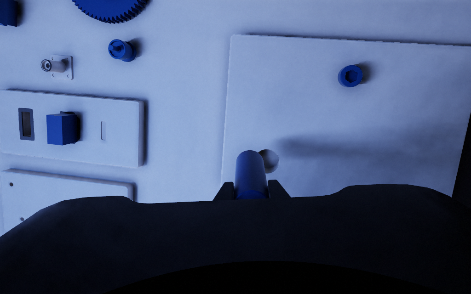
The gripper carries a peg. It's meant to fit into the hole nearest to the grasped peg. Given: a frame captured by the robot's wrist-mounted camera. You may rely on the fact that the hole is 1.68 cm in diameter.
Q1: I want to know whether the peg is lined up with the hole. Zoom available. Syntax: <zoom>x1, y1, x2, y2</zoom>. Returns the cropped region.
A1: <zoom>190, 90, 310, 210</zoom>
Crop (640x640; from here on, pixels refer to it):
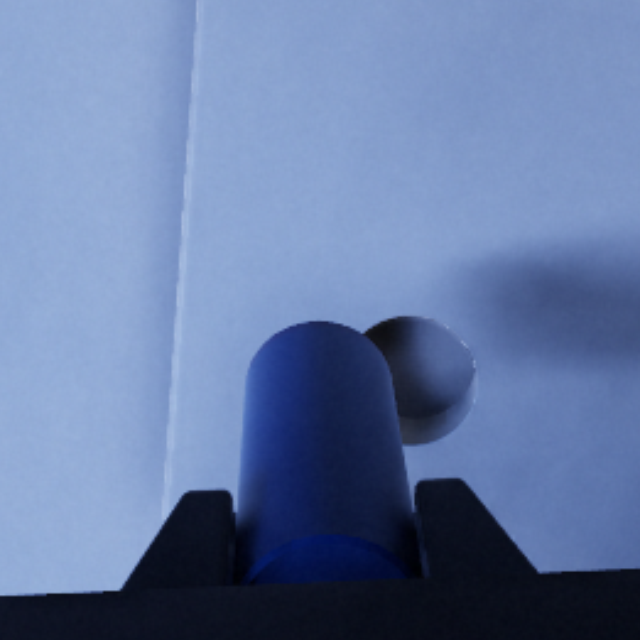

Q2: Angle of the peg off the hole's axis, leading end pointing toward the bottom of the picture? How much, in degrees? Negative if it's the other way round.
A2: -9

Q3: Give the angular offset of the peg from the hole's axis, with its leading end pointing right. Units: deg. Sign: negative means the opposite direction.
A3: -7

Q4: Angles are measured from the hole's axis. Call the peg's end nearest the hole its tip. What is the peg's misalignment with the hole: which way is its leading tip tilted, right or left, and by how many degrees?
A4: Left, 7 degrees

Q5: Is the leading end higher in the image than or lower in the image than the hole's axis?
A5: Higher

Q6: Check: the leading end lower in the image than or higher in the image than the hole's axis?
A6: Higher

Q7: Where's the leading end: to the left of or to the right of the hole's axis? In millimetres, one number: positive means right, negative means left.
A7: -8.6

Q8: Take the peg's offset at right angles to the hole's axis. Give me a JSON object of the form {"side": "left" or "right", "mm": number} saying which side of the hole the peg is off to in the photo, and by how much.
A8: {"side": "left", "mm": 8.6}
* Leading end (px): [318, 388]
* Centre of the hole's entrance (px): [409, 381]
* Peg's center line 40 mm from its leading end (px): [326, 571]
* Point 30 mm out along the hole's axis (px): [398, 442]
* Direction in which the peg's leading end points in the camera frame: [0.03, -0.33, 0.94]
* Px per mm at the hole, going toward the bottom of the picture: 7.6

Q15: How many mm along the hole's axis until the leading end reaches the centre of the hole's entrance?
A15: Hard to tell from nearly end-on: about 27 to 48 mm. A side view would help.
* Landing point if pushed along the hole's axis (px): [342, 331]
